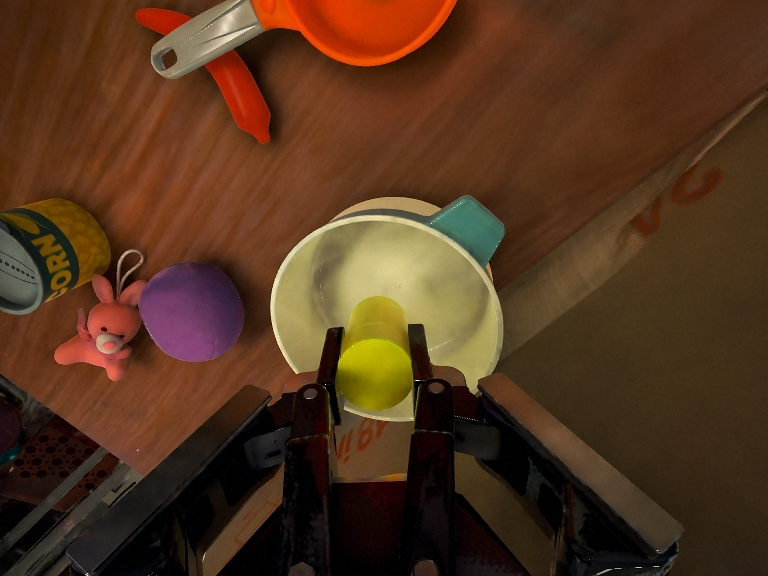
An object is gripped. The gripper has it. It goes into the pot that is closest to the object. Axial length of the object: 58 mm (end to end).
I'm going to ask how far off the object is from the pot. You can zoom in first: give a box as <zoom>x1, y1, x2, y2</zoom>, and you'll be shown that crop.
<zoom>120, 40, 530, 450</zoom>
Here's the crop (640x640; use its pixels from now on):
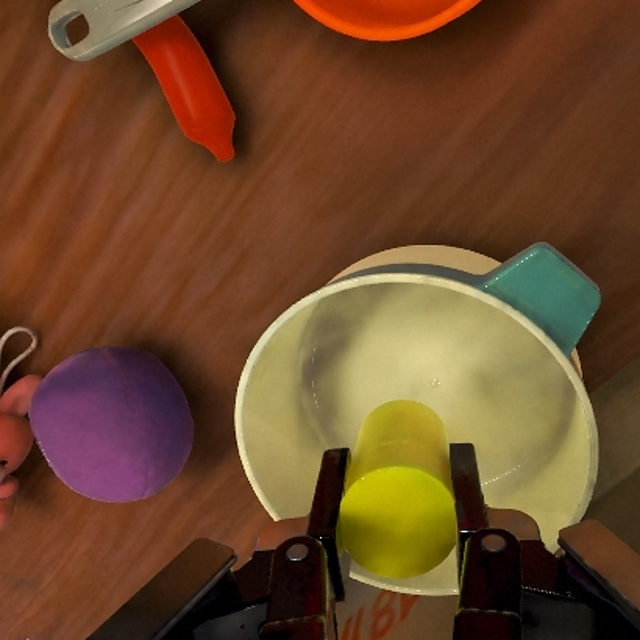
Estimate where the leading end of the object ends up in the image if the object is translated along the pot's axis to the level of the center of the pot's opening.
(405, 436)
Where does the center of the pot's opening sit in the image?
(407, 454)
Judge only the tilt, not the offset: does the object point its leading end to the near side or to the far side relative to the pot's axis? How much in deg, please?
Far side, 14.0°
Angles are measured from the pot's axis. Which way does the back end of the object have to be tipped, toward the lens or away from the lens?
Away from the lens
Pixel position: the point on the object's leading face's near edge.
(417, 401)
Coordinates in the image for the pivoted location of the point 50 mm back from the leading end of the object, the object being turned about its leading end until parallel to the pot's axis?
(364, 540)
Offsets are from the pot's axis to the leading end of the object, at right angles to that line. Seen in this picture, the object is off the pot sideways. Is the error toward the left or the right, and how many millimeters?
Toward the left, 2.8 mm
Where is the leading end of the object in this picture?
(403, 442)
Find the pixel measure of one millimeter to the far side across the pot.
2.5
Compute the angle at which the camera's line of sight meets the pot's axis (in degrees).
33.5°
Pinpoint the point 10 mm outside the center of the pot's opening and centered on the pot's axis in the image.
(401, 470)
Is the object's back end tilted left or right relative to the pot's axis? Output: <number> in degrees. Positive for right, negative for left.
6.0
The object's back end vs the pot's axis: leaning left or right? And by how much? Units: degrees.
Right, 6.0°
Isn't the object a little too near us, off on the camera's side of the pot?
Yes
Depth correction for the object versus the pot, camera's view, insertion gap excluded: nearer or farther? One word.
farther
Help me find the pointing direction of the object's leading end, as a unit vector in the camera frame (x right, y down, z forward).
[0.01, -0.25, 0.97]
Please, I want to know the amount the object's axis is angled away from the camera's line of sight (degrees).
19.4°
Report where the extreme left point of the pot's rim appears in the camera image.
(243, 391)
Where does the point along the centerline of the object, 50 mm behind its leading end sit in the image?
(398, 508)
